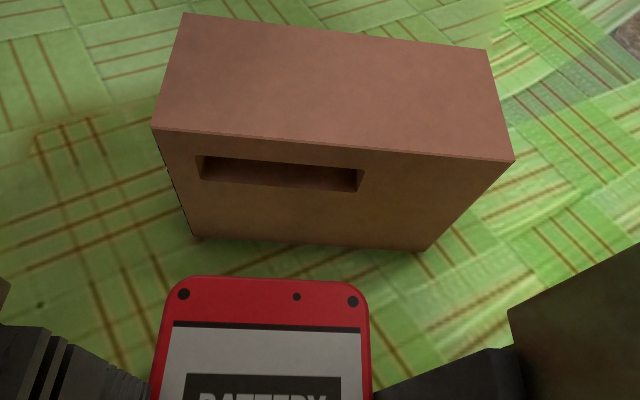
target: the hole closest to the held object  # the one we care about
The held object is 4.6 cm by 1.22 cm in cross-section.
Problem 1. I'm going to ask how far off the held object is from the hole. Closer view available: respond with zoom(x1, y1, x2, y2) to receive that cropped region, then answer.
zoom(150, 80, 470, 400)
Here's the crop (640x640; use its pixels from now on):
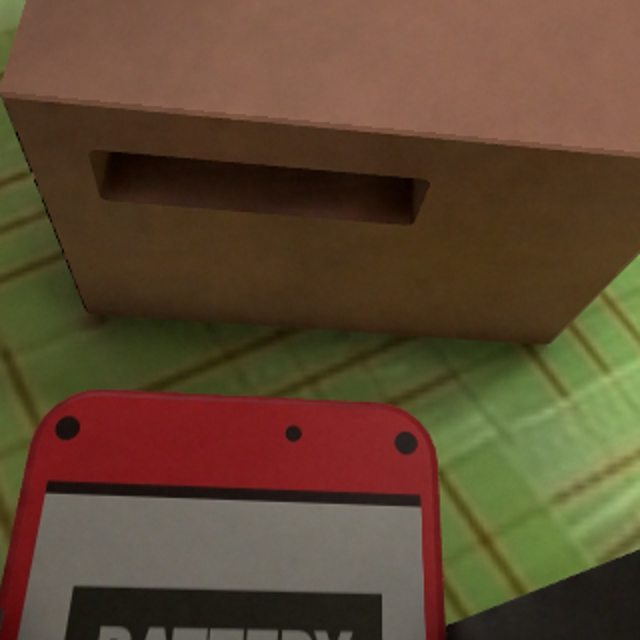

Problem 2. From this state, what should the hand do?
It's lined up and straight, so guide it straight in.

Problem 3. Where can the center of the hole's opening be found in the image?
(261, 190)

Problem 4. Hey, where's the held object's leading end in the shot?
(243, 408)

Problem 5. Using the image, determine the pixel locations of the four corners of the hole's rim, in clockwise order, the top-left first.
(86, 149), (432, 179), (412, 226), (100, 200)

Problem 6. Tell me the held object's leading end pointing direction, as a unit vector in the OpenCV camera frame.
[0.01, -0.87, 0.49]

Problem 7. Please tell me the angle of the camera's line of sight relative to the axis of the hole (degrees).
58°

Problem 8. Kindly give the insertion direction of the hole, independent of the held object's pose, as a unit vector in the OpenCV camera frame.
[0.02, -0.87, 0.48]

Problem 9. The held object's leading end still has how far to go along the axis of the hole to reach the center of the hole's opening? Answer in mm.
31.9 mm

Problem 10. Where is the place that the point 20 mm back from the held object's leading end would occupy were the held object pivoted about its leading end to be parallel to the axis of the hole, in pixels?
(228, 585)

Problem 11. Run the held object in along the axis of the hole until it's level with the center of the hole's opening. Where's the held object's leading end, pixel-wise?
(261, 189)

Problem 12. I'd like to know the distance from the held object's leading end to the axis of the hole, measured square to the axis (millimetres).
0.2 mm
